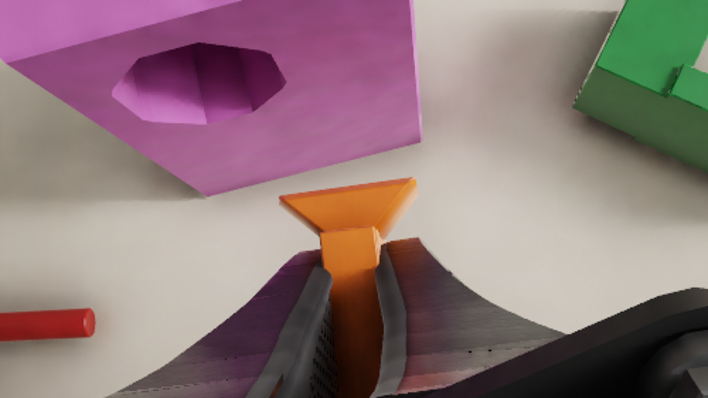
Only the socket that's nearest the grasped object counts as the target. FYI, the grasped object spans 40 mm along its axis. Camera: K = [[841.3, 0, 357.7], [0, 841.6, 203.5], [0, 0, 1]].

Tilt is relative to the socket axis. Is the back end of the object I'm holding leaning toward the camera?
No.
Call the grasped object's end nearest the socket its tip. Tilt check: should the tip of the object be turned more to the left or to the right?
left
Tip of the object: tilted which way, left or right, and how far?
6° to the right
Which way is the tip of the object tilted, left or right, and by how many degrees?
Right, 6 degrees
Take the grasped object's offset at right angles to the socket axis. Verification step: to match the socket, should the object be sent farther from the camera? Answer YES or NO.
YES
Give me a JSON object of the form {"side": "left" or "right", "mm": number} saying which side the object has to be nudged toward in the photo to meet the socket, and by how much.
{"side": "left", "mm": 17.2}
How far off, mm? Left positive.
-17.2 mm
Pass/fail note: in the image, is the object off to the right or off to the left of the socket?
Off to the right
